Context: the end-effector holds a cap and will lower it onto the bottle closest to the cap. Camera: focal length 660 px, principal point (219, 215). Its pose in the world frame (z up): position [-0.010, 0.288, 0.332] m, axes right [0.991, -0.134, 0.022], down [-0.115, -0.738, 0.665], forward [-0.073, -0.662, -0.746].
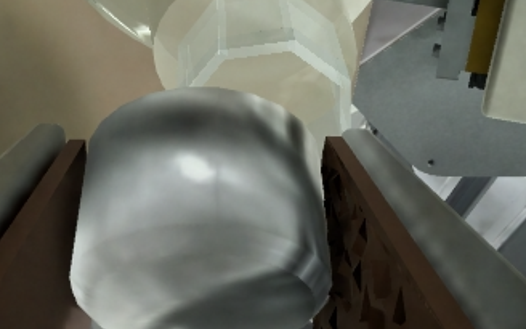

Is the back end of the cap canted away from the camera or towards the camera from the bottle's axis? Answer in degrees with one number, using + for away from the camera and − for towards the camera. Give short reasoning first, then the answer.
If it were straight, the cap would be seen about 38° from end-on
It's seen about 53° from end-on
Its back end leans 53 - 38 = 15° away from the camera, so its leading end points towards the camera
Final answer: 15

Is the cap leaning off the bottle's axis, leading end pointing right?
Yes

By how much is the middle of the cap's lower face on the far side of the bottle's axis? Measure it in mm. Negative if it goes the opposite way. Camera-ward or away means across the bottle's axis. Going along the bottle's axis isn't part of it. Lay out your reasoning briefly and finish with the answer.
Leading end at (203, 168), bottle at (265, 123)
Gap along the axis ≈ 6.4 mm
Pushed straight on, it lands at (203, 139)
Its miss has a component of 12.2 px away from the camera
Scale that way ≈ 6.11 px/mm
Offset = 12.2 / 6.11 = 2.0 mm
Final answer: 2.0

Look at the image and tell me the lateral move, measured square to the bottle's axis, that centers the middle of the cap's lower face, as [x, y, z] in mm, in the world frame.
[8.7, 1.4, 0.0]

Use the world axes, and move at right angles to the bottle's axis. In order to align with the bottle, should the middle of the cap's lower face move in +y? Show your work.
Move right ≈ 8.6 mm, along [1.00, -0.06, 0.00]
Move away from the camera ≈ -2.0 mm, along [-0.06, -1.00, 0.00]
y: 8.6 × -0.06 + -2.0 × -1.0 = 1.5 mm
Final answer: Yes

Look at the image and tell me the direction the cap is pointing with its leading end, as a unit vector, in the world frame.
[0.06, 0.26, -0.96]

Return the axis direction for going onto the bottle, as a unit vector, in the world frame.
[0.00, 0.00, -1.00]
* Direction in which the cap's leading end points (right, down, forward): [0.00, -0.84, 0.55]
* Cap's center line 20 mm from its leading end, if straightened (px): (204, 282)
